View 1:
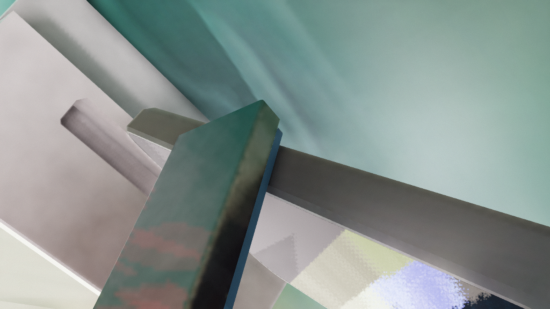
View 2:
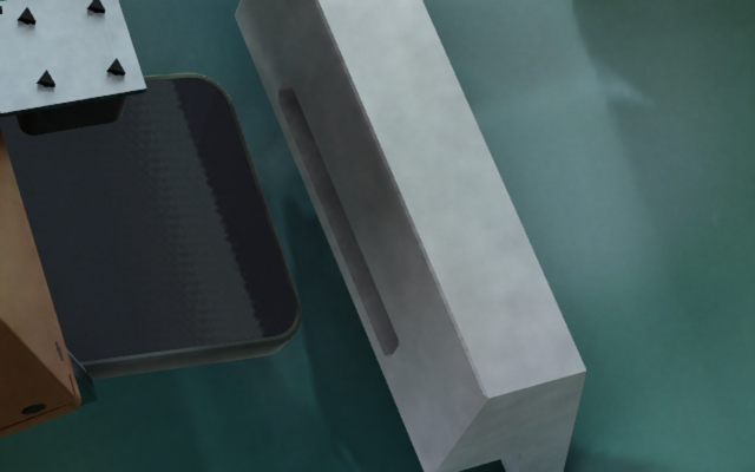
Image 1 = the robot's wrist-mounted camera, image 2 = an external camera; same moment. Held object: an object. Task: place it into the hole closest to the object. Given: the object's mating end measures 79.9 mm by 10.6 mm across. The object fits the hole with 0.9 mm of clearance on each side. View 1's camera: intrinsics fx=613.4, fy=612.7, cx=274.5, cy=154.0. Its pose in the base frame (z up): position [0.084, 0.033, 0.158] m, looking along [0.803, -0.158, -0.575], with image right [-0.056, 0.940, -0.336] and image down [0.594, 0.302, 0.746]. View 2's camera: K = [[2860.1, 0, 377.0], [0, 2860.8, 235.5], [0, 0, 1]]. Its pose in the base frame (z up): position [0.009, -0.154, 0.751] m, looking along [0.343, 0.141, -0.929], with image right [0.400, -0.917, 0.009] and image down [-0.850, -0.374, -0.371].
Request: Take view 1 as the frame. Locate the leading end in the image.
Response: [207, 192]
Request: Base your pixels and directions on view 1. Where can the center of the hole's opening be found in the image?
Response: [159, 184]
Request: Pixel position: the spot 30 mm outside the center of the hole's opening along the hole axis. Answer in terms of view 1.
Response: [201, 188]
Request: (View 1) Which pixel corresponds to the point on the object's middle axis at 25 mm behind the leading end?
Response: [242, 211]
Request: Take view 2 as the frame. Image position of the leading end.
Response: [260, 209]
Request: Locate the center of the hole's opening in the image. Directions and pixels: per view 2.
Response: [336, 216]
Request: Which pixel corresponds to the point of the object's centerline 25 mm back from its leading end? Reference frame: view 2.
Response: [176, 218]
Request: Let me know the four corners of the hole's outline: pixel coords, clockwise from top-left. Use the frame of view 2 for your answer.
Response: [286, 73], [400, 343], [387, 362], [276, 96]
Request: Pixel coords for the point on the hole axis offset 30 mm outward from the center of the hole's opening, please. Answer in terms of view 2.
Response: [232, 242]
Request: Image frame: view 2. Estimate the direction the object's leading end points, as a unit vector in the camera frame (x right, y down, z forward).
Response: [0.85, -0.10, 0.52]
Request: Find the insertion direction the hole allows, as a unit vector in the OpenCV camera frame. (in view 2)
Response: [0.89, -0.22, 0.39]
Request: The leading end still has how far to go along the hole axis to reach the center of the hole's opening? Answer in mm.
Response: 17.5 mm
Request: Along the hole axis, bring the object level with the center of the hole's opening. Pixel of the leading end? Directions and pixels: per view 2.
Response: [320, 194]
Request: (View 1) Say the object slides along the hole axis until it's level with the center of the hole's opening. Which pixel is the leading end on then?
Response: [183, 190]
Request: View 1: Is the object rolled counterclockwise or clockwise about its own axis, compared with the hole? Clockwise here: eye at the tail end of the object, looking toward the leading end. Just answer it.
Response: Clockwise
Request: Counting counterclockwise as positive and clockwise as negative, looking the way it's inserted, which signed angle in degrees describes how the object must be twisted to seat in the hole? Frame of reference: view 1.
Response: 2°
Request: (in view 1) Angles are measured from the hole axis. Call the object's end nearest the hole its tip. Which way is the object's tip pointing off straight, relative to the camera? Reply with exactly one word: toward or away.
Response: away
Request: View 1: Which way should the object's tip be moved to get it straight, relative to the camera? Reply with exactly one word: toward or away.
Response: toward
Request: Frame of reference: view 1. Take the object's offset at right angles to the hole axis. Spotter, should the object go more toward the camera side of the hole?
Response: Yes
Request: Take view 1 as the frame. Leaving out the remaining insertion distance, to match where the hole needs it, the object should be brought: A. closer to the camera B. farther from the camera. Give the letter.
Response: A
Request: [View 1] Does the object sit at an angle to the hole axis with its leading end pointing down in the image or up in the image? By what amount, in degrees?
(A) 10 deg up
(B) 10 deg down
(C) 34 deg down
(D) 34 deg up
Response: A
